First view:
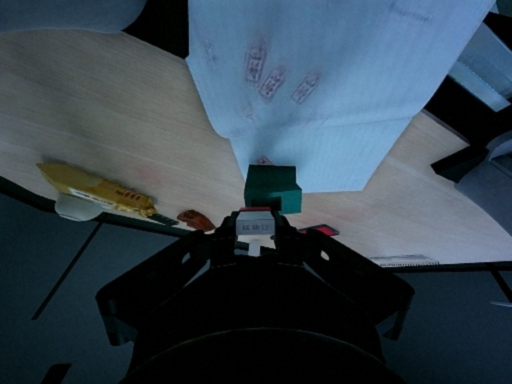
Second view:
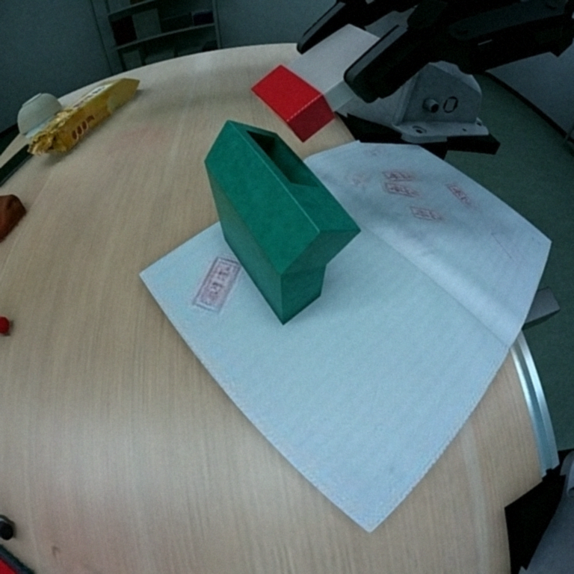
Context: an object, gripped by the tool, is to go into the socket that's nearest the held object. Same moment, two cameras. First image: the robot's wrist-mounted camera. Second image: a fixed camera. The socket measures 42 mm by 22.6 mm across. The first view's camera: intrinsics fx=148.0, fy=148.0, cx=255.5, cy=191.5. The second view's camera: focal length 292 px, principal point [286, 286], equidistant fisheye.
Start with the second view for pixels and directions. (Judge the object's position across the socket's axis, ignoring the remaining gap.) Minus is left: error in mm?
-15.0 mm
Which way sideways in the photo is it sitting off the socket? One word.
left
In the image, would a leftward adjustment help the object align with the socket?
No
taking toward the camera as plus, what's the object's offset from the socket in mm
-7.8 mm
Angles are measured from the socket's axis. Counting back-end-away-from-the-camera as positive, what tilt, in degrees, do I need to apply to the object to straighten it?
-15 degrees
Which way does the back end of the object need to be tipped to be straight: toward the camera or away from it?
The back end needs to be tipped toward the camera.
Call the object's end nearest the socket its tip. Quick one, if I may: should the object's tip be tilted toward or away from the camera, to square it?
Away
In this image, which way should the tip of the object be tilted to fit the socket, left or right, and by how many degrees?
Right, 14 degrees
